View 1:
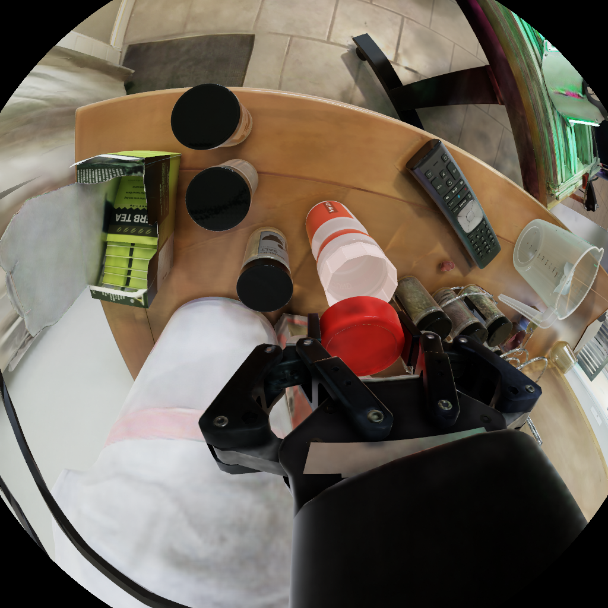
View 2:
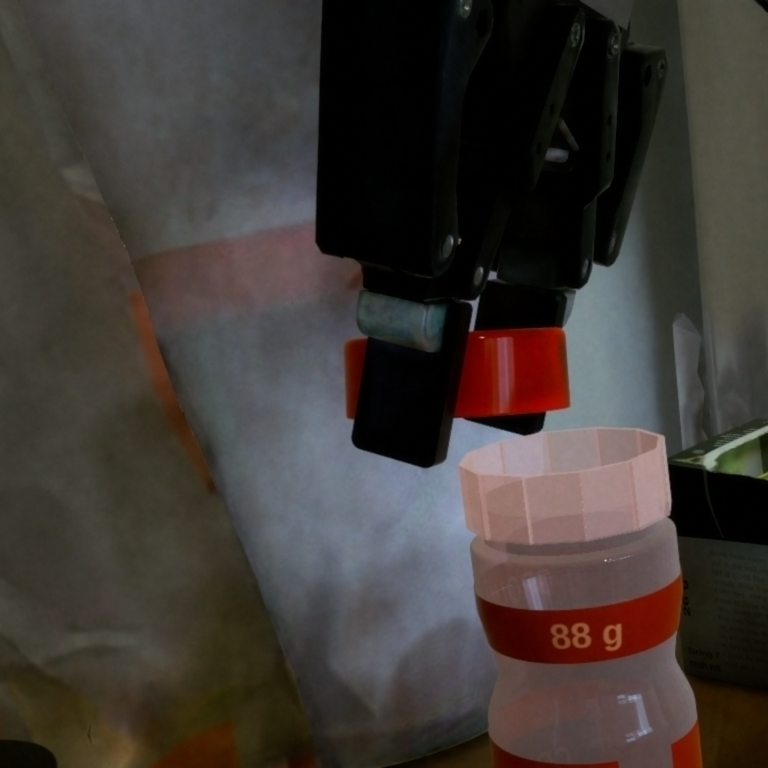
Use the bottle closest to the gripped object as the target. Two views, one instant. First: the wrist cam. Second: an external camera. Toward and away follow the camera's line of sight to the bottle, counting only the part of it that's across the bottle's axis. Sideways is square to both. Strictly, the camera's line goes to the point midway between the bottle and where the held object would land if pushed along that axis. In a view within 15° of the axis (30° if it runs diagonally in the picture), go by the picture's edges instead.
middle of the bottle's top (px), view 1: x=362, y=287
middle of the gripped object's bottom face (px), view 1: x=358, y=329
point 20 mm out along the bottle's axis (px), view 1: x=372, y=307
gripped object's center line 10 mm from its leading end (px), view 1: x=360, y=340
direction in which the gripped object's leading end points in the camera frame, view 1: [0.05, -0.60, 0.80]
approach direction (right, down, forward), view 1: [-0.10, -0.60, 0.79]
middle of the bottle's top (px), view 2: x=561, y=450
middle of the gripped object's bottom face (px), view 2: x=458, y=412
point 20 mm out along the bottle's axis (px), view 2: x=551, y=366
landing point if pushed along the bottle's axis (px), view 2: x=463, y=451
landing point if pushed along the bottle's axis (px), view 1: x=354, y=320
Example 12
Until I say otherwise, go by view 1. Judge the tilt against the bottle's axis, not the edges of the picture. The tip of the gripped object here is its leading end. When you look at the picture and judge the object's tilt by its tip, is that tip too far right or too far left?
The tip is too far right.
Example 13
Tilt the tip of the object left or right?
Left
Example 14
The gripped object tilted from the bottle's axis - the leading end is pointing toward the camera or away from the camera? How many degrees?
4.3° away
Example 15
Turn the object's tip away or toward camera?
toward
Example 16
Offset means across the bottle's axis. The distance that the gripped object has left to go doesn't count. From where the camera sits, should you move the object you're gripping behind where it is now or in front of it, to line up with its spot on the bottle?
In front
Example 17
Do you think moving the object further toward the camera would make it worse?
No
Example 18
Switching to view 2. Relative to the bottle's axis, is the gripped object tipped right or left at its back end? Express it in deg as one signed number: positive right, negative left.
+4.1
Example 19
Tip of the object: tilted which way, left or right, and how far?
4.1° to the left
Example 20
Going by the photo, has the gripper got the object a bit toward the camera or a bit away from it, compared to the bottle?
A bit away from the camera, 13.0 mm.
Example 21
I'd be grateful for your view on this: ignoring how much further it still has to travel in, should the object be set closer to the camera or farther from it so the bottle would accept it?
closer
